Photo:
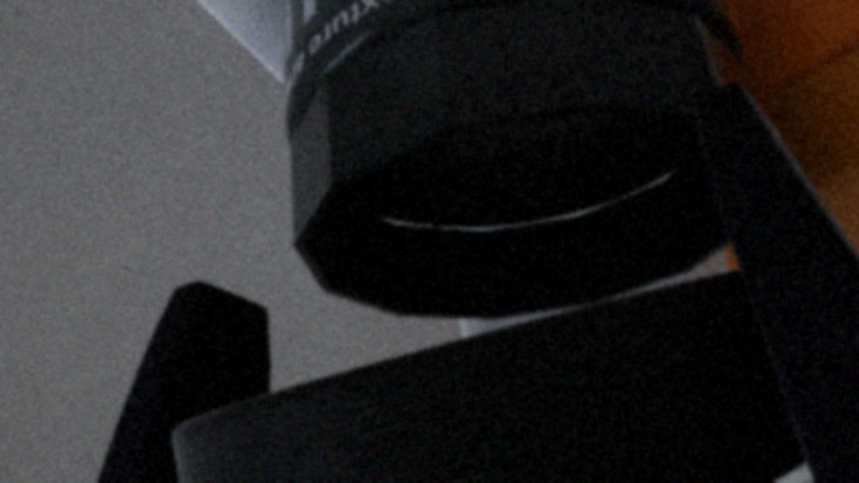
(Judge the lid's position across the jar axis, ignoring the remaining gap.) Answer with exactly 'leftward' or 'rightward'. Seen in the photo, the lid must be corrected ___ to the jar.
rightward

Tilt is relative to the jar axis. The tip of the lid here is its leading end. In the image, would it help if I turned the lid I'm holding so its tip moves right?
Yes

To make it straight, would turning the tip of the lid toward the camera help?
No

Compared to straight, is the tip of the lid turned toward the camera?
Yes

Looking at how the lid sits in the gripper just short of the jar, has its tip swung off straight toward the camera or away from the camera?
Its tip has swung 16.5° toward the camera.

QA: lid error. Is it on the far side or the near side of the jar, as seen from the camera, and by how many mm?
Near side, 6.6 mm

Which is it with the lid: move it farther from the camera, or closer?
Move it farther from the camera, 6.6 mm.
